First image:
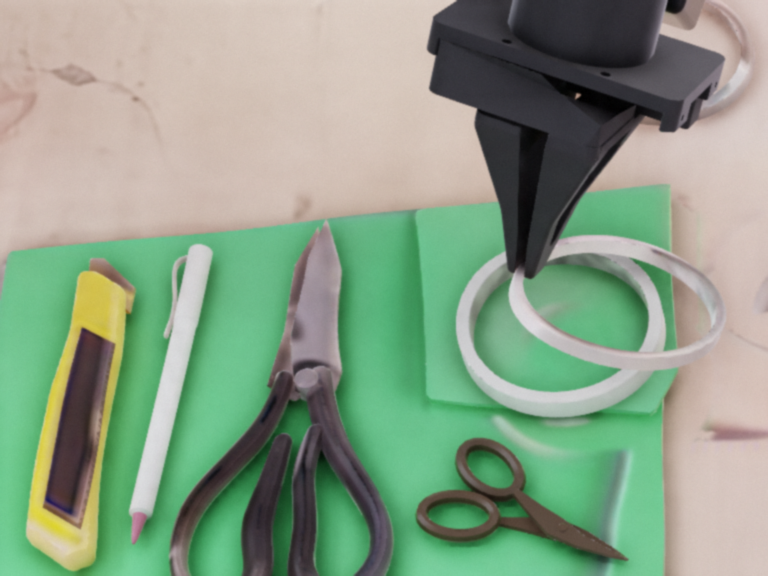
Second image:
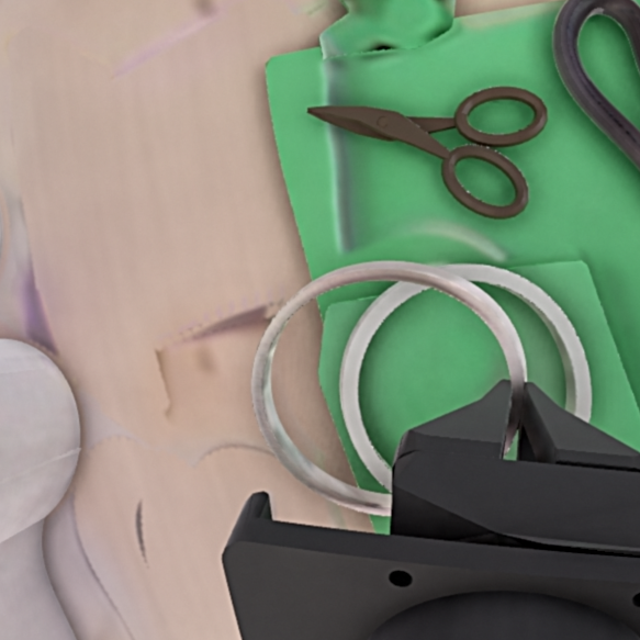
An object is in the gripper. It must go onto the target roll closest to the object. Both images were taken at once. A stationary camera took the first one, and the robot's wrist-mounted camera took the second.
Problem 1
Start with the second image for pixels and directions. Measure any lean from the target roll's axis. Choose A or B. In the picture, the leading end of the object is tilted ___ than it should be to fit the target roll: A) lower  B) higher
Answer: B

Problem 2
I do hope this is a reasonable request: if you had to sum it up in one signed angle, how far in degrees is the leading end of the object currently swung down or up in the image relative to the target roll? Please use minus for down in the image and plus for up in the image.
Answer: +18°

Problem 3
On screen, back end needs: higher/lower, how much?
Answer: Higher, 18°

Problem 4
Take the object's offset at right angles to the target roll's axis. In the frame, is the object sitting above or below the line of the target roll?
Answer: Above

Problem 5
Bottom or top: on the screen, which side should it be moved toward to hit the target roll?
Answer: bottom

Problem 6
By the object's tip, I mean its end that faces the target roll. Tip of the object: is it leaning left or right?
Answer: Right.

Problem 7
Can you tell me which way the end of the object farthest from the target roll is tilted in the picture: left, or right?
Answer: Left

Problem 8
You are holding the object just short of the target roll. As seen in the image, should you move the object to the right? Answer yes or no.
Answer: Yes
